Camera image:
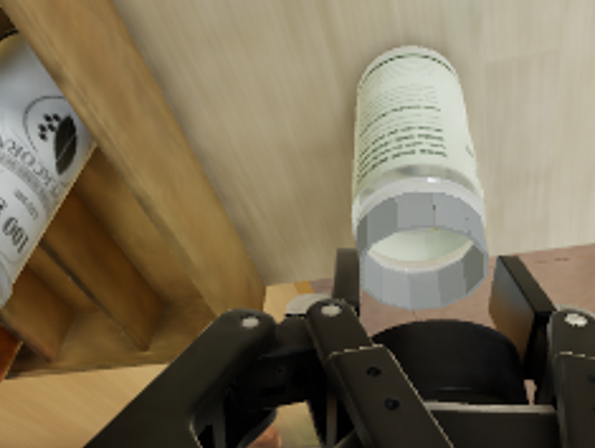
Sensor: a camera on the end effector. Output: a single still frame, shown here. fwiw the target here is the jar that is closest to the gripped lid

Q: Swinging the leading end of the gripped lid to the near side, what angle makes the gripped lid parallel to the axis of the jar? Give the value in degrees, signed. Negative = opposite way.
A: 0

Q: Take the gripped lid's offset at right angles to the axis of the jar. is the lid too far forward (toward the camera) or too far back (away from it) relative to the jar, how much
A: too far back, 5.3 mm

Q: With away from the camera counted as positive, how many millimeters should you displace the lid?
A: -5.3 mm

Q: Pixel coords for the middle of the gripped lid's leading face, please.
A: (432, 367)

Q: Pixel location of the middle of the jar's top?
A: (422, 271)

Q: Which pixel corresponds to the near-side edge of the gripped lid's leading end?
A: (427, 318)

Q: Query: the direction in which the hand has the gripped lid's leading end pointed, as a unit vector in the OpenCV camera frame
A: [0.00, -0.73, 0.68]

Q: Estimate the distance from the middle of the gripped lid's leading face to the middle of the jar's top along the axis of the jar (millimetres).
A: 31.5 mm

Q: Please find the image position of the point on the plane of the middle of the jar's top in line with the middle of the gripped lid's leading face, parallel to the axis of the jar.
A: (424, 281)

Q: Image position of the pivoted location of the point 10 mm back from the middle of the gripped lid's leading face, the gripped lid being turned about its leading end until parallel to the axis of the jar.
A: (435, 399)
